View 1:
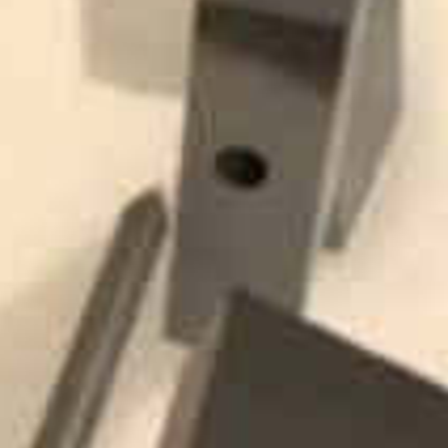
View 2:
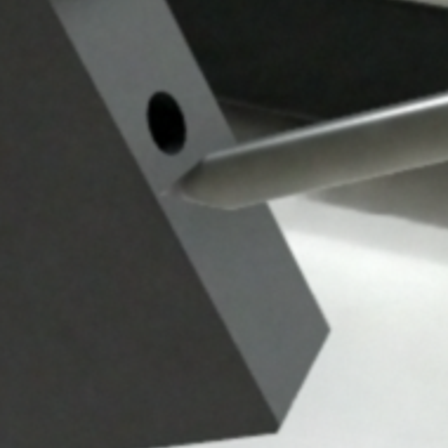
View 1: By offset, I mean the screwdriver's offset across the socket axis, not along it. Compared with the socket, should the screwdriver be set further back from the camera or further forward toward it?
Further forward
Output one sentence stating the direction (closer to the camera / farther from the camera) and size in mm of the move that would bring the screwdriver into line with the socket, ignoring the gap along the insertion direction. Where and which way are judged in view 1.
Move it 4 mm closer to the camera.
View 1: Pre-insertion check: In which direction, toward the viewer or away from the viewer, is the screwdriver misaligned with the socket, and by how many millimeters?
Away from the viewer, 4 mm
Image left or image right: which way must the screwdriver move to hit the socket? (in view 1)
Image right
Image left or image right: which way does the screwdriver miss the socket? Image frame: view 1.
Image left
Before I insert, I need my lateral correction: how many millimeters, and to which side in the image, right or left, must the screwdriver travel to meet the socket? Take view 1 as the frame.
8 mm, right
